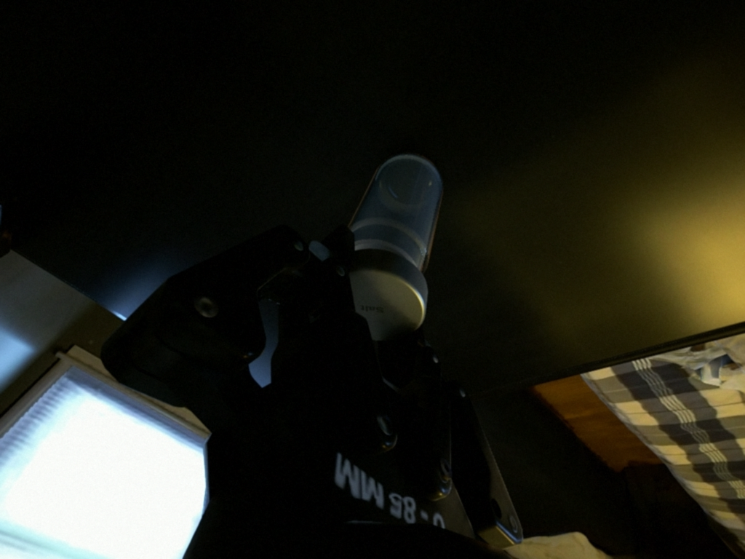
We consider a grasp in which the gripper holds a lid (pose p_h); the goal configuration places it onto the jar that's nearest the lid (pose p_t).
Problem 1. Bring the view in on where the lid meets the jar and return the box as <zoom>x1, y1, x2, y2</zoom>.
<zoom>290, 180, 480, 370</zoom>
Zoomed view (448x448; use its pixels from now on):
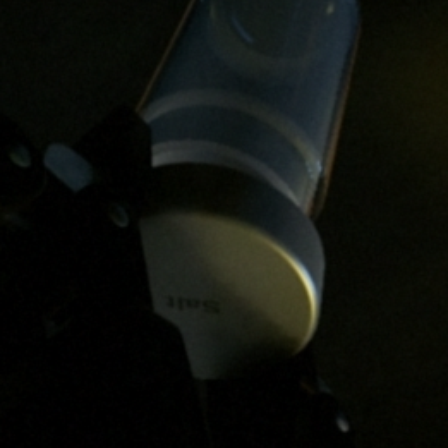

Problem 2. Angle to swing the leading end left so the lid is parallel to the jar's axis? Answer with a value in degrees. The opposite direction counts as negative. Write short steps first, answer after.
Leading end at [206, 253]
10 mm back along its center line: [196, 291]
If it were straight, that would be at [193, 291]
The difference has a component of 3.1 px right
At about 5.52 px/mm, that's 3.1 / 5.52 = 0.6 mm
Its tail end leans asin(0.6 / 10) = 3° that way, so its leading end points left
Answer: -3

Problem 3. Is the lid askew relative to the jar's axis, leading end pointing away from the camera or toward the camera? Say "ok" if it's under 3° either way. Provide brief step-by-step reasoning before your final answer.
Leading end at [206, 253]
10 mm back along its center line: [196, 291]
If it were straight, that would be at [193, 291]
The difference has a component of 0.6 px toward the camera
At about 3.66 px/mm, that's 0.6 / 3.66 = 0.2 mm
Its tail end leans asin(0.2 / 10) = 1° that way, so its leading end points away from the camera
Answer: ok

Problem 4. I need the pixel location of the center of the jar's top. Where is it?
[218, 184]

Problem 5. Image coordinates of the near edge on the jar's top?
[245, 105]

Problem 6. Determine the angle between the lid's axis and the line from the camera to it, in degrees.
45

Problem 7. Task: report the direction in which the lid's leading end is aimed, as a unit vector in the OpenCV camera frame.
[0.18, -0.67, 0.72]

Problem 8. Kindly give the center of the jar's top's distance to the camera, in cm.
17.9 cm

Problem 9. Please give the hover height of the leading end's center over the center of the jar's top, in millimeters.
19.7

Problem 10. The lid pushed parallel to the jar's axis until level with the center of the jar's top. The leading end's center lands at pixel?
[228, 188]

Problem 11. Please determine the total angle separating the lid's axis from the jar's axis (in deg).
3
